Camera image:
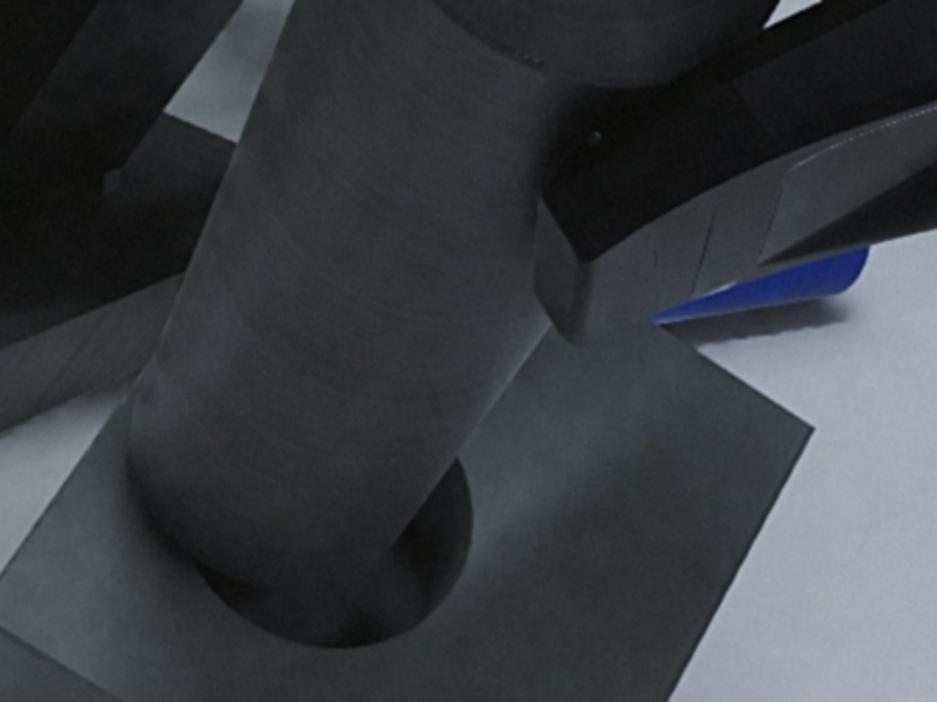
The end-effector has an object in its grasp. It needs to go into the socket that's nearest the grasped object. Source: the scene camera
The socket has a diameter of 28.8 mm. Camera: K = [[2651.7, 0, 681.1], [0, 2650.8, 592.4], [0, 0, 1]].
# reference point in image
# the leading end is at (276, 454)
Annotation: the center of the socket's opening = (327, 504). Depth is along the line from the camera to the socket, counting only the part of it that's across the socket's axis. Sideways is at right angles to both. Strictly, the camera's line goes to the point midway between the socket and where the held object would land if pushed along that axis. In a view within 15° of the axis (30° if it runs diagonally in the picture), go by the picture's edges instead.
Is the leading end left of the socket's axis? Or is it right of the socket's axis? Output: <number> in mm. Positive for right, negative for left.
-6.6

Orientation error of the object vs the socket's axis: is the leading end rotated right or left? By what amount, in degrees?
0°

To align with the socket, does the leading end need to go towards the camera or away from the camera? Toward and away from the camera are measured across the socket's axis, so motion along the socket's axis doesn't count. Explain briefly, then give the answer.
Leading end at (276, 454), socket at (327, 504)
Gap along the axis ≈ 0.9 mm
Pushed straight in, it lands at (274, 457)
Its miss has a component of 13.3 px away from the camera
Scale that way ≈ 9.53 px/mm
Offset = 13.3 / 9.53 = 1.4 mm
Answer: Towards

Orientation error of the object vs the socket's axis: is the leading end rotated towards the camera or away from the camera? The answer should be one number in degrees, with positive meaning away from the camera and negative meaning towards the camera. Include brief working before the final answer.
If it were straight, the object would be seen about 25° from end-on
It's seen about 24° from end-on
Its rear end leans 25 - 24 = 1° towards the camera, so its leading end points away from the camera
Answer: 1
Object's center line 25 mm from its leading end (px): (332, 351)
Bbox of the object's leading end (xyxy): [127, 319, 419, 593]
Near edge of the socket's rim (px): (255, 626)
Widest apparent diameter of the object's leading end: 298 px
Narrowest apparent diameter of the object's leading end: 267 px
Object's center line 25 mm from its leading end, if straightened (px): (335, 349)
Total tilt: 1°
